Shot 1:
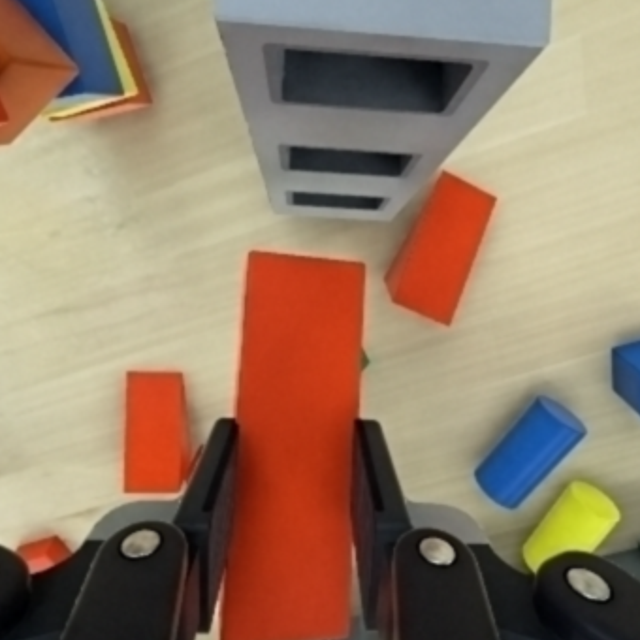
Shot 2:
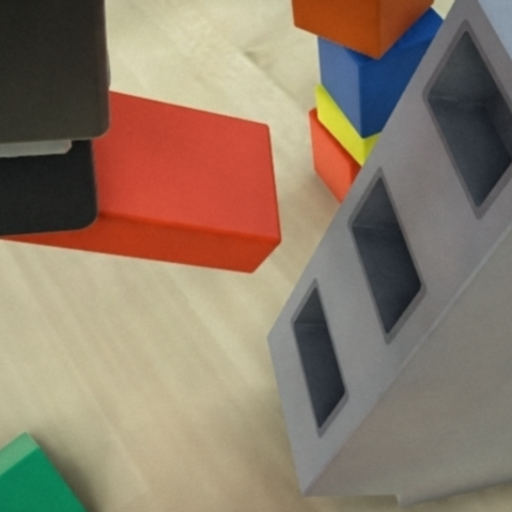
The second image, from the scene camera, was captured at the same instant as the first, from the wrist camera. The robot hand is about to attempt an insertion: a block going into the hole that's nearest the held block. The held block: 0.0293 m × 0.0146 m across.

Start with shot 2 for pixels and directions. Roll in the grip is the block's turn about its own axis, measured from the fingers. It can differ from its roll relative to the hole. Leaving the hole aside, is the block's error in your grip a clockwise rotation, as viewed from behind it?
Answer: Yes
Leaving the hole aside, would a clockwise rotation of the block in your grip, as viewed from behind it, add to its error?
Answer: Yes
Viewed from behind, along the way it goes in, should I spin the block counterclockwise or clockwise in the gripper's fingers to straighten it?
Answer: counterclockwise
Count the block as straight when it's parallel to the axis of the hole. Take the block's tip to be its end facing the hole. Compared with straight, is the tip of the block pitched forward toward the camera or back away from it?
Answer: The tip is pitched back away from the camera.
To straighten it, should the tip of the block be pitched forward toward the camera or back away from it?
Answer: The tip should be pitched forward toward the camera.
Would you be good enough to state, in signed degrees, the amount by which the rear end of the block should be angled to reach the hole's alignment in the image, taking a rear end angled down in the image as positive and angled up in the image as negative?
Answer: +3°
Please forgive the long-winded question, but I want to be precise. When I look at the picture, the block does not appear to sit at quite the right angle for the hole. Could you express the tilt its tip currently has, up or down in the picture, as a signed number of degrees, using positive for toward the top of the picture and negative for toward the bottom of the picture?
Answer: -3°
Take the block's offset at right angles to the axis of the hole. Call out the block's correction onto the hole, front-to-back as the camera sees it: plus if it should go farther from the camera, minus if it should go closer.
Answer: -5.4 mm
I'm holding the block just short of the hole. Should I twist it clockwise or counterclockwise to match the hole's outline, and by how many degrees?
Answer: Counterclockwise, 12 degrees.
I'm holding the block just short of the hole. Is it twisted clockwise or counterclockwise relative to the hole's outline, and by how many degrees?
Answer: Clockwise, 12 degrees.
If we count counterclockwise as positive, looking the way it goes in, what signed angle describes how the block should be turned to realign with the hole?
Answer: 12°
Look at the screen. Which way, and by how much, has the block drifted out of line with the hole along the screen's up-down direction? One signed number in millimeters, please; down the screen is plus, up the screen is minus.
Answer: -9.1 mm
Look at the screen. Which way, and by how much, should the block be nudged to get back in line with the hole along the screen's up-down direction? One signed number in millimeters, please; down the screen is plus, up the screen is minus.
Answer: +9.1 mm
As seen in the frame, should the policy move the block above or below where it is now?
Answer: Below
